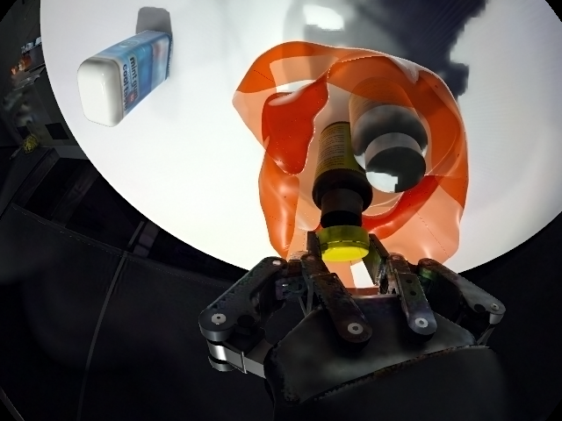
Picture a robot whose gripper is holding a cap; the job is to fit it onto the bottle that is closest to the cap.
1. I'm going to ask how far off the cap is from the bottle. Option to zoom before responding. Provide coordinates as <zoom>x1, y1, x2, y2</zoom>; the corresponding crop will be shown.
<zoom>290, 190, 390, 290</zoom>
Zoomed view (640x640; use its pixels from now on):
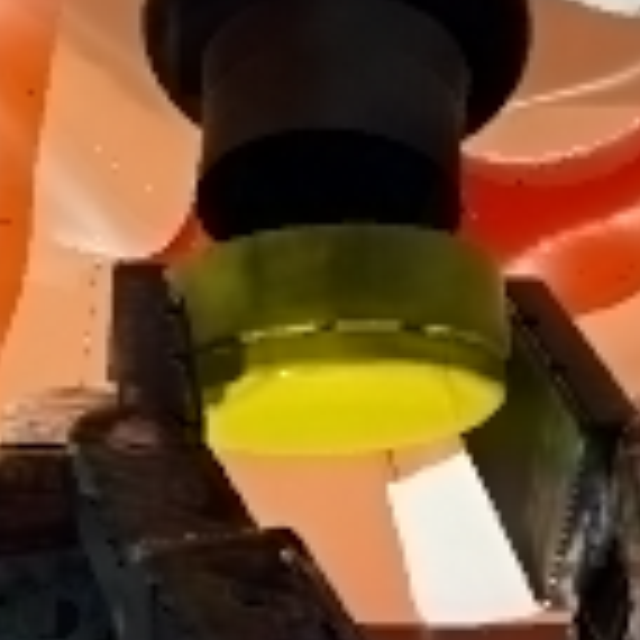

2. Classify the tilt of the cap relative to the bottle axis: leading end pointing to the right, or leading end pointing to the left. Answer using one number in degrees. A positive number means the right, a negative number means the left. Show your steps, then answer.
Leading end at (329, 288)
10 mm back along its center line: (333, 373)
If it were straight, that would be at (324, 365)
The difference has a component of 9.4 px to the right
At about 8.99 px/mm, that's 9.4 / 8.99 = 1.0 mm
Its back end leans asin(1.0 / 10) = 6° that way, so its leading end points to the left
Answer: -6

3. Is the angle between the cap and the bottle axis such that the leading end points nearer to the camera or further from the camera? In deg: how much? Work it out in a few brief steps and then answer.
If it were straight, the cap would be seen about 58° from end-on
It's seen about 71° from end-on
Its back end leans 71 - 58 = 13° further from the camera, so its leading end points nearer to the camera
Answer: 13 degrees nearer

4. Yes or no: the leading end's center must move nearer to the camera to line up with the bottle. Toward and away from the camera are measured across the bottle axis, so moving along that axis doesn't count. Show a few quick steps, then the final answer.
Leading end at (329, 288), bottle at (329, 211)
Gap along the axis ≈ 8.9 mm
Pushed straight on, it lands at (332, 223)
Its miss has a component of 11.8 px further from the camera
Scale that way ≈ 4.92 px/mm
Offset = 11.8 / 4.92 = 2.4 mm
Answer: yes

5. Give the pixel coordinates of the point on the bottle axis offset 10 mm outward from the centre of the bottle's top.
(324, 285)

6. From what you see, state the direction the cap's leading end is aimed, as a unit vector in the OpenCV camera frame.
[0.05, -0.90, 0.43]

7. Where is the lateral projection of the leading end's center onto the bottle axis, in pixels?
(325, 276)

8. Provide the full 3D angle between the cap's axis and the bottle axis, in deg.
14
